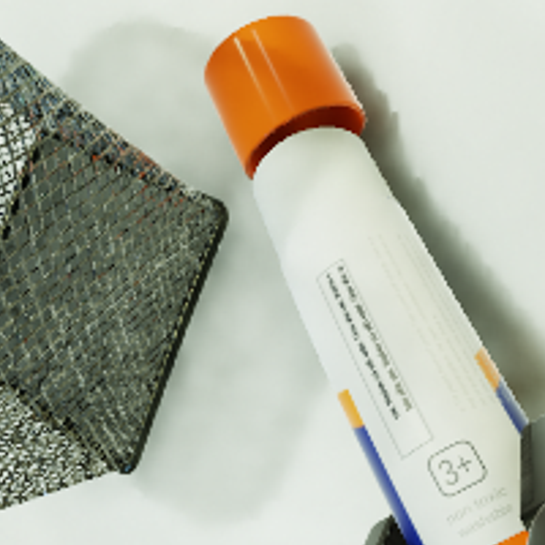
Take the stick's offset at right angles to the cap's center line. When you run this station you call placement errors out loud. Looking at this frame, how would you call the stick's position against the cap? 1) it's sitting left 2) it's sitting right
1
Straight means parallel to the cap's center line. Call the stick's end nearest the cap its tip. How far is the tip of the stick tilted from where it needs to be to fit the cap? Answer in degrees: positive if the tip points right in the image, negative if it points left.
+2°
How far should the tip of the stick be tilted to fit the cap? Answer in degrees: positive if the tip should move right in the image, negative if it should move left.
-2°
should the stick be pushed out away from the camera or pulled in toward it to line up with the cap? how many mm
pulled in toward the camera, 2.3 mm
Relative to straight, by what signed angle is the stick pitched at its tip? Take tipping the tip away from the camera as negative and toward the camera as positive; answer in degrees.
-17°
